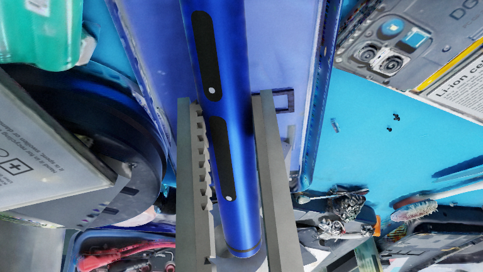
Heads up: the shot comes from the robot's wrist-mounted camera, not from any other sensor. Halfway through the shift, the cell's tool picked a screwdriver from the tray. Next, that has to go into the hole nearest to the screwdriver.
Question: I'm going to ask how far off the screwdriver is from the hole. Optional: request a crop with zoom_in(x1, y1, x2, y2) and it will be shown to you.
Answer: zoom_in(160, 112, 320, 272)
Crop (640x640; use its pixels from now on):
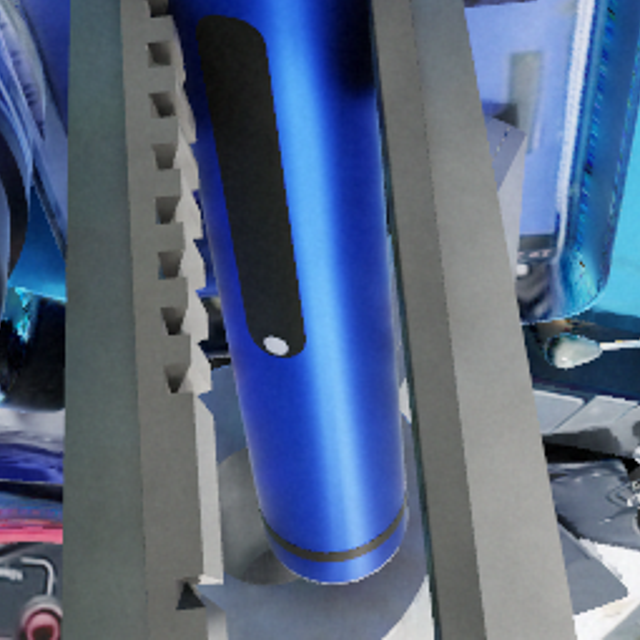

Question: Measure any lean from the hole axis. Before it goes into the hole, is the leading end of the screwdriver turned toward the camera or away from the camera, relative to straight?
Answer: toward

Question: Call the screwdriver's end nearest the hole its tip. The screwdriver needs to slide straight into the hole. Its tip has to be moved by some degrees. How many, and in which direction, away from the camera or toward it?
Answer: 13 degrees, away from the camera.

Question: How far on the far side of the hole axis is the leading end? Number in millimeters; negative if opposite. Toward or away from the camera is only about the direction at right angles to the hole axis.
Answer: -5.0

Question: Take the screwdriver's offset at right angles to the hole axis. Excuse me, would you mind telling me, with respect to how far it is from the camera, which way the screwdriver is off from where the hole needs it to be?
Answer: Too near the camera

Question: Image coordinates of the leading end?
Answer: [336, 525]

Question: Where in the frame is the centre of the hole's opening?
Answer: [269, 511]

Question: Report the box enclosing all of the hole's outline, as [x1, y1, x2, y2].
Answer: [197, 442, 342, 585]

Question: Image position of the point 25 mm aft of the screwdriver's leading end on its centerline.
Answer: [318, 389]

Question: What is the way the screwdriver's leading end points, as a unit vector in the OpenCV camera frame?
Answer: [0.08, 0.75, 0.66]

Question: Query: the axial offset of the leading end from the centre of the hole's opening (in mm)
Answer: 4.2

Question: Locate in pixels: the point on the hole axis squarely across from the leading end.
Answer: [266, 498]

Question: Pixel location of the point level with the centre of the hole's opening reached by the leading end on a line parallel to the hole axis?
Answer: [338, 538]
